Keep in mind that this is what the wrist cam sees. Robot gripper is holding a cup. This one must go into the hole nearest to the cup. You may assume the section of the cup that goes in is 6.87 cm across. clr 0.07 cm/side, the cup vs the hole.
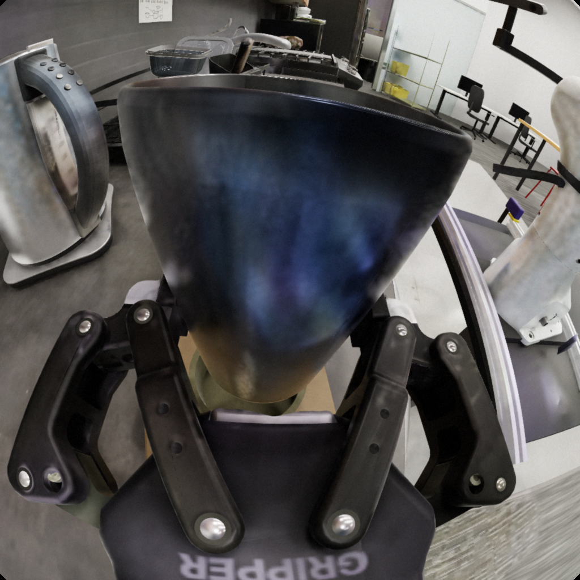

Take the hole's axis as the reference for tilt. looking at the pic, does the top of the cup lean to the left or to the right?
right
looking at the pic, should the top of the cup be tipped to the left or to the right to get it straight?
left
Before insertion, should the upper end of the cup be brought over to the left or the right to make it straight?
left
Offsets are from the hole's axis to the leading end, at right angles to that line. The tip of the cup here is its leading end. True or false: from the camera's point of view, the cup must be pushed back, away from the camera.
True
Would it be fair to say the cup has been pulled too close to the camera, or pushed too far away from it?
pulled
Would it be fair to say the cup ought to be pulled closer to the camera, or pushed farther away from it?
pushed
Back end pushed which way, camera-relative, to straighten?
Toward the camera.
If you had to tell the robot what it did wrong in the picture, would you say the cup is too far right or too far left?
I'd say it's too far right.
